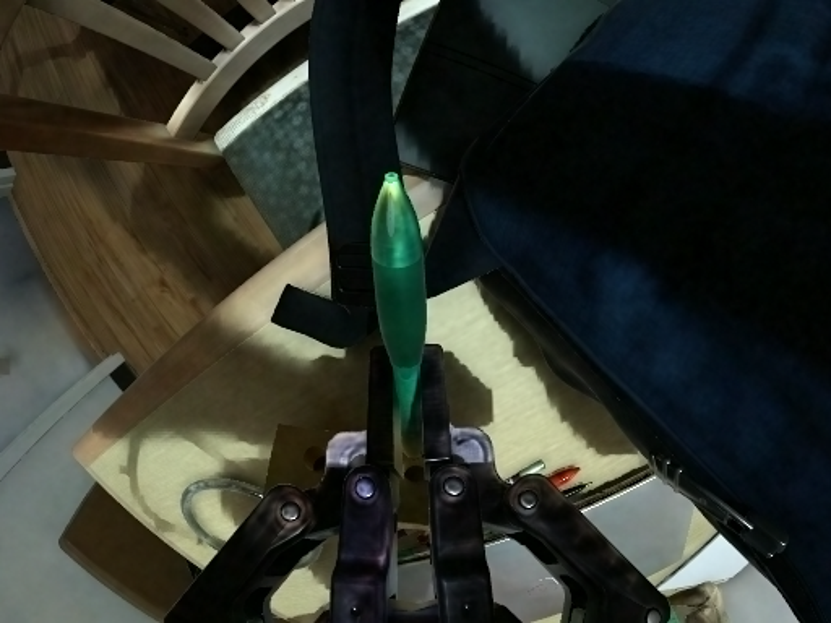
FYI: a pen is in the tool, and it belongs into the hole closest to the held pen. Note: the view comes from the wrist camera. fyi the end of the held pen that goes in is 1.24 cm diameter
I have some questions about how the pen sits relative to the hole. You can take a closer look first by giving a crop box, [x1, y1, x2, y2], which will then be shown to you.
[340, 390, 510, 560]
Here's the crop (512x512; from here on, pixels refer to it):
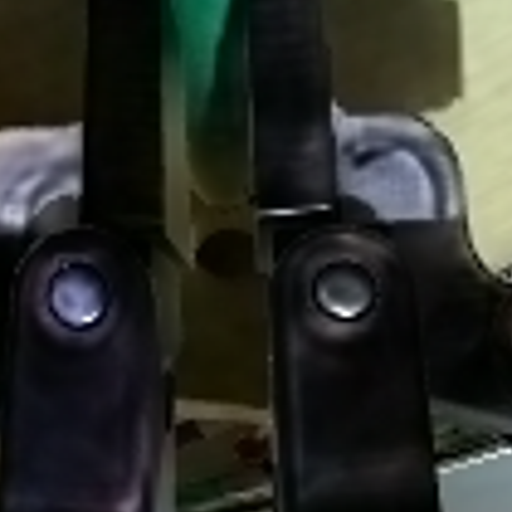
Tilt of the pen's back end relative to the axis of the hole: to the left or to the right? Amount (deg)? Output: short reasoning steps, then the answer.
Leading end at x=226, y=193
50 mm back along its center line: x=214, y=61
If it were straight, that would be at x=225, y=90
The difference has a component of 11.3 px to the left
At about 8.21 px/mm, that's 11.3 / 8.21 = 1.4 mm
Its back end leans asin(1.4 / 50) = 2° that way, so its leading end points to the right
Final answer: left, 2°
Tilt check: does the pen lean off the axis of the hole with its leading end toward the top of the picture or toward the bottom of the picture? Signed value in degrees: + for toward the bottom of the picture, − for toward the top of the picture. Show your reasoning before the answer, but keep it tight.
Leading end at x=226, y=193
50 mm back along its center line: x=214, y=61
If it were straight, that would be at x=225, y=90
The difference has a component of 29.4 px toward the top of the picture
At about 7.59 px/mm, that's 29.4 / 7.59 = 3.9 mm
Its back end leans asin(3.9 / 50) = 4° that way, so its leading end points toward the bottom of the picture
Final answer: 4
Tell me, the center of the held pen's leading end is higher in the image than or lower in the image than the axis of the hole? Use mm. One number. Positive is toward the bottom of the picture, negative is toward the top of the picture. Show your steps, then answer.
Leading end at x=226, y=193, hole at x=231, y=239
Gap along the axis ≈ 3.9 mm
Pushed straight in, it lands at x=226, y=198
Its miss has a component of 40.3 px toward the top of the picture
Scale that way ≈ 5.81 px/mm
Offset = 40.3 / 5.81 = 6.9 mm
Final answer: -6.9
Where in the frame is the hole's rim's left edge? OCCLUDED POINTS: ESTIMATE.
x=190, y=239
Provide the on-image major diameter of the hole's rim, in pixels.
82 px
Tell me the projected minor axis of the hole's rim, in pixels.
77 px
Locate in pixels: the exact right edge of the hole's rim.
x=272, y=238
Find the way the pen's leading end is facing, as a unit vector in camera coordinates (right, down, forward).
[0.03, 0.65, 0.76]
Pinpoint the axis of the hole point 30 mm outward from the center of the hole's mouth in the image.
x=231, y=194
